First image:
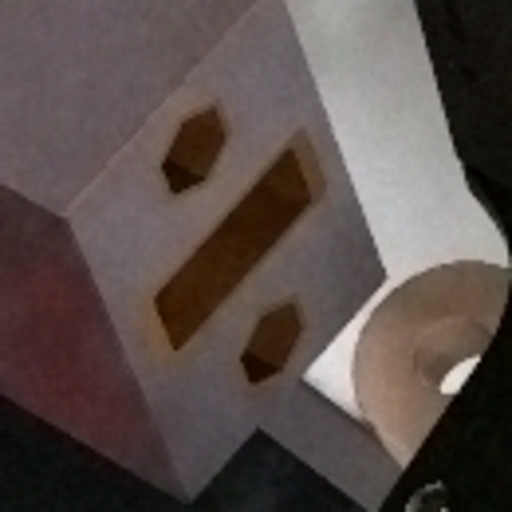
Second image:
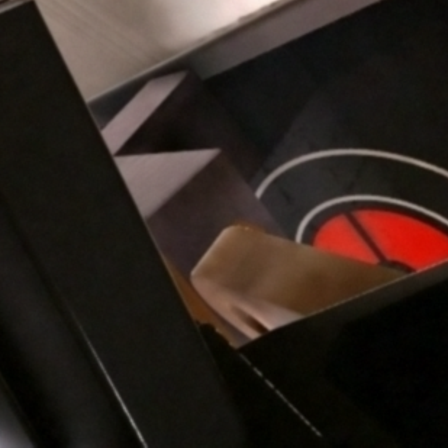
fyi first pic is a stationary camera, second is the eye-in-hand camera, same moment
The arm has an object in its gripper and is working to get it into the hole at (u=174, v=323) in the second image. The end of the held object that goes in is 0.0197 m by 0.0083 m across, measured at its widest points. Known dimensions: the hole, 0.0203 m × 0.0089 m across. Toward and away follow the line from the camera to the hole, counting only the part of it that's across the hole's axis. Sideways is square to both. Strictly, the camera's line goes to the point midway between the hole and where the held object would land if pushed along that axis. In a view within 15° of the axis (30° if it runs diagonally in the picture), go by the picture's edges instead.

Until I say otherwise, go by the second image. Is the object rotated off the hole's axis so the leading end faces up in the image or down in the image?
up

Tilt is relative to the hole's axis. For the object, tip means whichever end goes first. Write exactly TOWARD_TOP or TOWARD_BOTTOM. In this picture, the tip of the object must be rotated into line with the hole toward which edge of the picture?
TOWARD_BOTTOM

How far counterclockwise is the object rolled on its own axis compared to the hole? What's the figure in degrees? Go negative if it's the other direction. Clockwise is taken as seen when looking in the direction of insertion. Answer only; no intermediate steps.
8.3

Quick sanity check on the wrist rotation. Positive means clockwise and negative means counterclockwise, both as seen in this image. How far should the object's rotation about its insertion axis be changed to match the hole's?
8.3°

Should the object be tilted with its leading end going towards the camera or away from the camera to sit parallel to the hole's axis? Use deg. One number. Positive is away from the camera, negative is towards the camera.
6.4
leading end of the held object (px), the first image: (393, 319)
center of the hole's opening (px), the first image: (233, 249)
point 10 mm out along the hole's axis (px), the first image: (315, 295)
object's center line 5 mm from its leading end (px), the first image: (430, 347)
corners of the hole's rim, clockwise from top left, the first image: (291, 144), (313, 200), (175, 354), (152, 299)
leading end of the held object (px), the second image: (227, 282)
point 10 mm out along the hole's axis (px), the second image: (202, 332)
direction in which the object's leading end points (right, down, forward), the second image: [-0.65, -0.01, 0.76]
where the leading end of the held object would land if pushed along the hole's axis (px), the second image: (186, 273)
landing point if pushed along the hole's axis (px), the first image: (278, 254)
